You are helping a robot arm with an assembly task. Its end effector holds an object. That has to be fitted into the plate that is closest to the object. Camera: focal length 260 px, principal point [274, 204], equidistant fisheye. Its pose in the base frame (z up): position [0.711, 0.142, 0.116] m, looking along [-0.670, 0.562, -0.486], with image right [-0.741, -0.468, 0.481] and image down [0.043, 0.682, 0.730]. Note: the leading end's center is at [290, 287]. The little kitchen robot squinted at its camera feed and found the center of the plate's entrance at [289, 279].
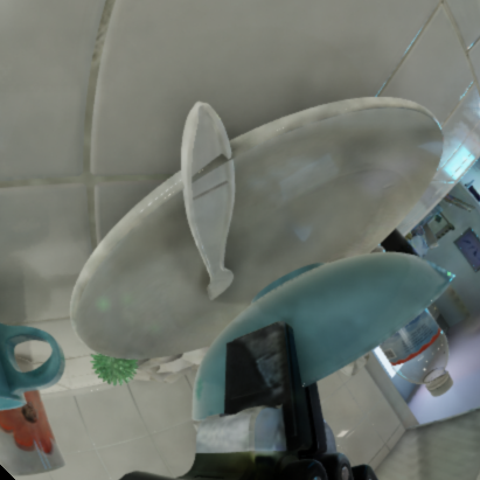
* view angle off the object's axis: 74°
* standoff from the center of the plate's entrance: 4.2 mm
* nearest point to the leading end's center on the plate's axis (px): [293, 285]
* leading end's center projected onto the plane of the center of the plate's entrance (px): [287, 281]
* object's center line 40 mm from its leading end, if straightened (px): [328, 348]
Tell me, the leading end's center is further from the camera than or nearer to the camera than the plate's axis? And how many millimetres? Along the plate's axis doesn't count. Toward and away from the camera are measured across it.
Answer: Unclear from this view: somewhere between 5.0 mm nearer and 8.0 mm further. I'd look again from closer, or from another side.
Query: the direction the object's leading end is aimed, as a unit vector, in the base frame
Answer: [-0.08, 0.03, -1.00]
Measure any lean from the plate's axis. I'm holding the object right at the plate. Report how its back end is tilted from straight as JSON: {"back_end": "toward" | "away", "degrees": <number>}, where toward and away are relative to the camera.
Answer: {"back_end": "toward", "degrees": 4}
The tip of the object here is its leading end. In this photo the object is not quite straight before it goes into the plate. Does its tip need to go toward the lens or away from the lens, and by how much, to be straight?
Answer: Toward the lens, 4°
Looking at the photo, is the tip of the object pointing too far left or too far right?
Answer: It's pointing too far right.
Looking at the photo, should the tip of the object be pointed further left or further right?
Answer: It should be pointed further left.
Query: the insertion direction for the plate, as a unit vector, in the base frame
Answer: [0.00, 0.00, -1.00]
